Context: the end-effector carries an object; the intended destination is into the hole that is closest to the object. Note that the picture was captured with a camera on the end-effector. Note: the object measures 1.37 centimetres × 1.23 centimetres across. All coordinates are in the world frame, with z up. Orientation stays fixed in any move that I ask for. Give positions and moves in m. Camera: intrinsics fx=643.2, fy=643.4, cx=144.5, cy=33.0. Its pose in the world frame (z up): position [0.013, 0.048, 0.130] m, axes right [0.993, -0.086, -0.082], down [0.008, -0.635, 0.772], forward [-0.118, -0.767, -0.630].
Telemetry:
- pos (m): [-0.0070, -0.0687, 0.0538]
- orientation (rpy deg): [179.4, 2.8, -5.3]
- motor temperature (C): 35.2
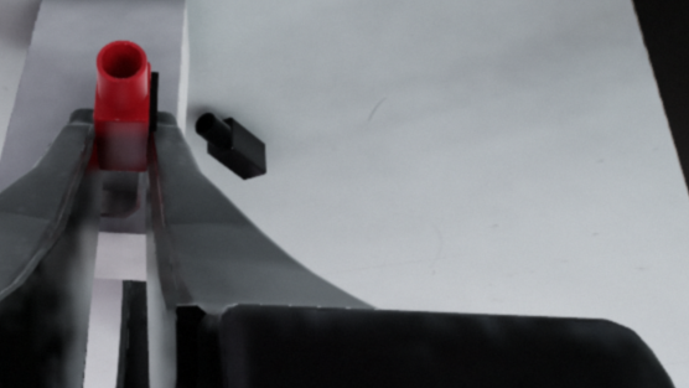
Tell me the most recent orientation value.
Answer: [179.4, 2.8, -5.3]

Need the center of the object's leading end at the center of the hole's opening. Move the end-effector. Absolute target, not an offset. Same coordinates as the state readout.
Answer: [-0.0129, -0.0840, 0.0560]
